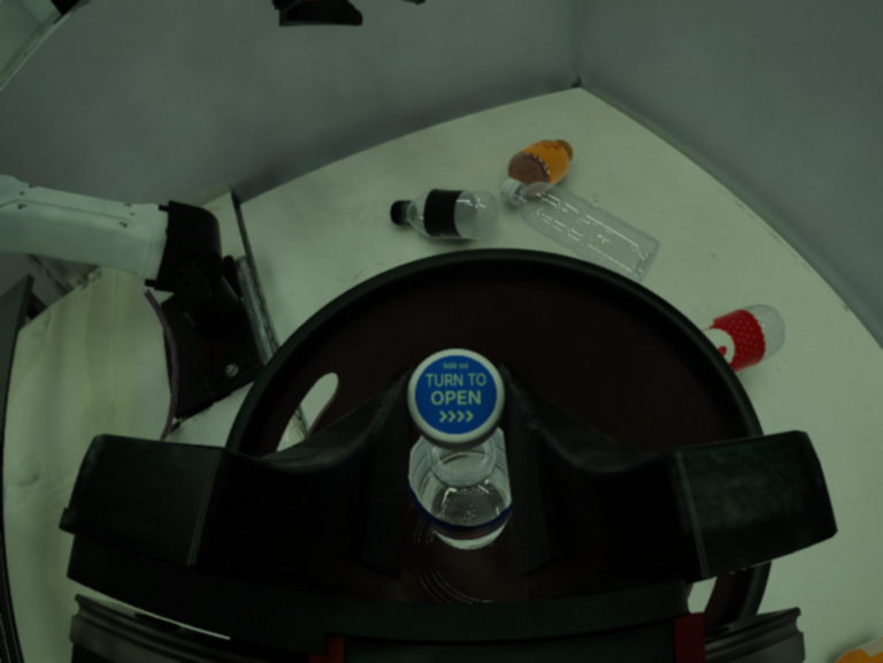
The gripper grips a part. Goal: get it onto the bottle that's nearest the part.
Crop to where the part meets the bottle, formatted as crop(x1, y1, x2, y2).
crop(350, 310, 540, 500)
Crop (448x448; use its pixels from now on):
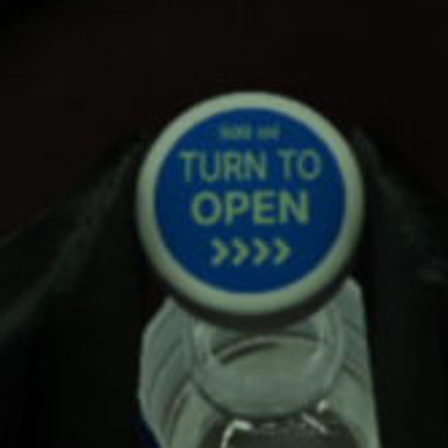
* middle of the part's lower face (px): (252, 225)
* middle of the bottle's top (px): (261, 317)
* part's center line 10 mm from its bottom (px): (250, 208)
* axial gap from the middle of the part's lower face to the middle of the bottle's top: 36 mm
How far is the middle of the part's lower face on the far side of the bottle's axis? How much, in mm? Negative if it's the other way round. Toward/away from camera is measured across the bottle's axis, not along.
2
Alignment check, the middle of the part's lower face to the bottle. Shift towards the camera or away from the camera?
towards
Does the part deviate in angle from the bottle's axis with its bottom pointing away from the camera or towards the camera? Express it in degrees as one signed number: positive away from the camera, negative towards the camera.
10.0
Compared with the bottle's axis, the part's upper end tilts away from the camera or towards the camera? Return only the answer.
towards
